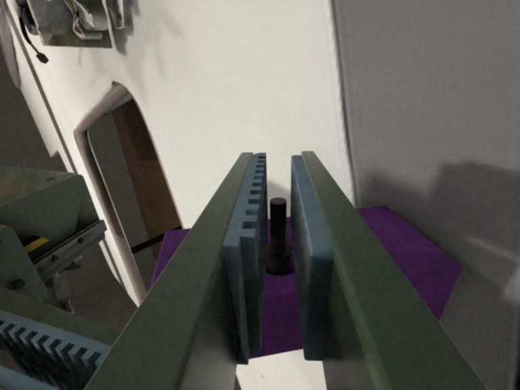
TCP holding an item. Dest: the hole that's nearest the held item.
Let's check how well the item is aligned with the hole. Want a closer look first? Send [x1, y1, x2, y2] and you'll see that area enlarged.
[220, 170, 350, 300]
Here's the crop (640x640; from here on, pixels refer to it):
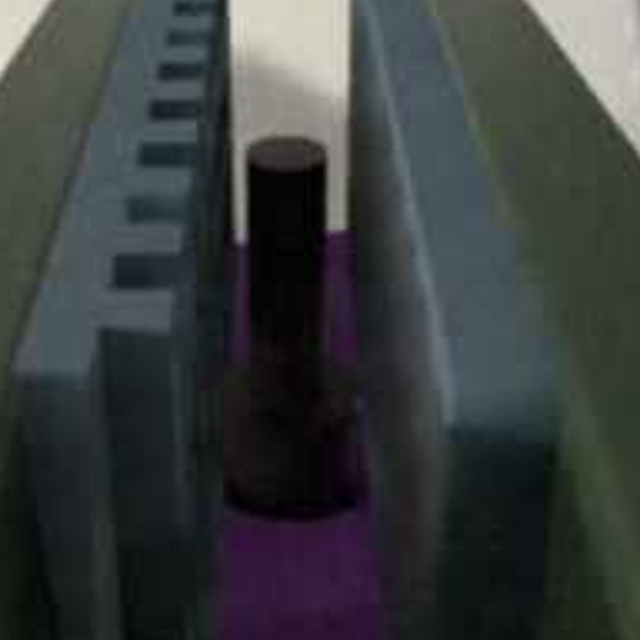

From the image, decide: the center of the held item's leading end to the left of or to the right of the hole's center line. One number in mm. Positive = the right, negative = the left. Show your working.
Leading end at (287, 463), hole at (289, 452)
Gap along the axis ≈ 0.5 mm
Pushed straight in, it lands at (287, 469)
Its miss has a component of 1.7 px to the left
Scale that way ≈ 14.75 px/mm
Offset = 1.7 / 14.75 = 0.1 mm
Answer: -0.1

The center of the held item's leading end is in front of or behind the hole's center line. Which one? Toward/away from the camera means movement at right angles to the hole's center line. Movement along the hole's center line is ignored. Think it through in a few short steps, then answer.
Leading end at (287, 463), hole at (289, 452)
Gap along the axis ≈ 0.5 mm
Pushed straight in, it lands at (287, 469)
Its miss has a component of 16.2 px toward the viewer
Scale that way ≈ 10.25 px/mm
Offset = 16.2 / 10.25 = 1.6 mm
Answer: in front

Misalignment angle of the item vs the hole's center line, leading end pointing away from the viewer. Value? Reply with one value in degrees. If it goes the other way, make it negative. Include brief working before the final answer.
If it were straight, the item would be seen about 48° from end-on
It's seen about 52° from end-on
Its back end leans 52 - 48 = 4° away from the viewer, so its leading end points toward the viewer
Answer: -4

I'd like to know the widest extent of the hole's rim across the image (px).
191 px

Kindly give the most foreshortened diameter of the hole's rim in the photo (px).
129 px

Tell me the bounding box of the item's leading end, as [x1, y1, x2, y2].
[226, 425, 349, 504]

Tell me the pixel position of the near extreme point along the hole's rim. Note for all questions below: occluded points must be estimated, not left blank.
(289, 523)

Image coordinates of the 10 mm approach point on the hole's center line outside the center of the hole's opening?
(290, 334)

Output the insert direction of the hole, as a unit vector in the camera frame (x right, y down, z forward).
[0.03, 0.89, 0.46]

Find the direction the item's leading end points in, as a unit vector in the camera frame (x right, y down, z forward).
[0.03, 0.92, 0.39]

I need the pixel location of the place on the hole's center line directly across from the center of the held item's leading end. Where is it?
(289, 446)

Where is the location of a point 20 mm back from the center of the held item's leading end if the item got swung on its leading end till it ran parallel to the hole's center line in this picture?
(289, 208)
